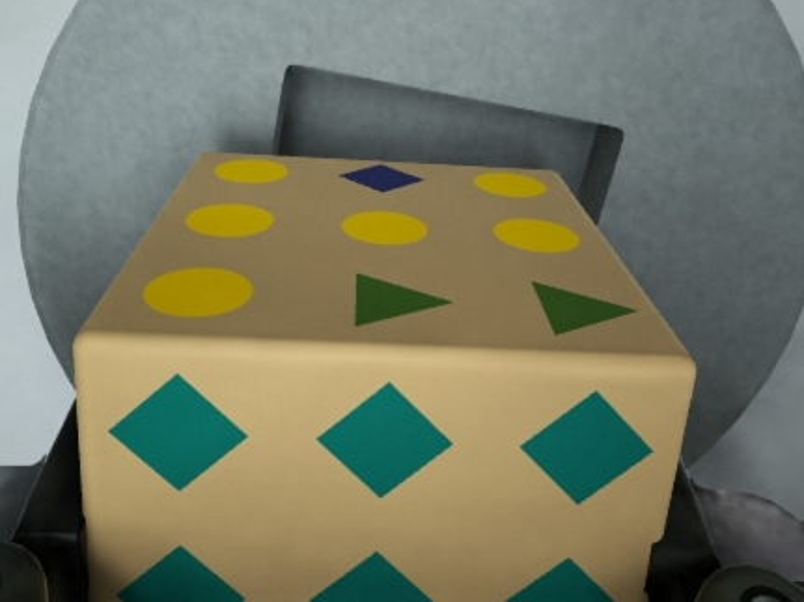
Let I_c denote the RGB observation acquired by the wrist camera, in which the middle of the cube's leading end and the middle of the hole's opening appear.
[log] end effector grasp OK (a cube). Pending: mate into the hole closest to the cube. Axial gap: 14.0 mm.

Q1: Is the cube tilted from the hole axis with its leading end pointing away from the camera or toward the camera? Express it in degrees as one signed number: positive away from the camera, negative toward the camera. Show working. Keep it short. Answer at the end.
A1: If it were straight, the cube would be seen about 30° from end-on
It's seen about 29° from end-on
Its back end leans 30 - 29 = 1° toward the camera, so its leading end points away from the camera
=> +1

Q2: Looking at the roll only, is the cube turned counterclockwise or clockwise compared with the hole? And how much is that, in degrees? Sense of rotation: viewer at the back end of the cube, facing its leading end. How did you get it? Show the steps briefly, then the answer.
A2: Across its leading end, its midline runs from (199, 311) to (537, 326)
Matched to the hole, that would run from (201, 291) to (532, 346)
So it's rolled about 8° counterclockwise
=> 8° counterclockwise

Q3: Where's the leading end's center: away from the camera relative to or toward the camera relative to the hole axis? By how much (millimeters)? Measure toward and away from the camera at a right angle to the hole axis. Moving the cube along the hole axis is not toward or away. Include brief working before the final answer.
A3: Leading end at (370, 319), hole at (422, 252)
Gap along the axis ≈ 14.0 mm
Pushed straight in, it lands at (371, 281)
Its miss has a component of 26.9 px away from the camera
Scale that way ≈ 4.86 px/mm
Offset = 26.9 / 4.86 = 5.5 mm
=> 5.5 mm away

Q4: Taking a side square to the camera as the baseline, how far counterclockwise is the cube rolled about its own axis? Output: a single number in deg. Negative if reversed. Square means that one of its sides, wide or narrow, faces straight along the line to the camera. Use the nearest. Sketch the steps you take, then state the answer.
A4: Across its leading end, its midline runs from (199, 311) to (537, 326)
Square to the camera, that would run from (200, 321) to (538, 316)
So it's rolled about 4° clockwise
=> -4

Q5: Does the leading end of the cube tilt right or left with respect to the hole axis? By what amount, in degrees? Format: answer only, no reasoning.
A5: 1° left

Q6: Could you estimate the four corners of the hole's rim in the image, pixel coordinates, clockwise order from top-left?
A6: (285, 62), (626, 128), (538, 415), (236, 364)

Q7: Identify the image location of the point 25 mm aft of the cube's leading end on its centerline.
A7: (370, 407)

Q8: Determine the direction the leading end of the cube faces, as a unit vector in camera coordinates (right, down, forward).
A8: [-0.03, -0.30, 0.95]

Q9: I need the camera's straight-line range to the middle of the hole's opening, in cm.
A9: 14.8 cm
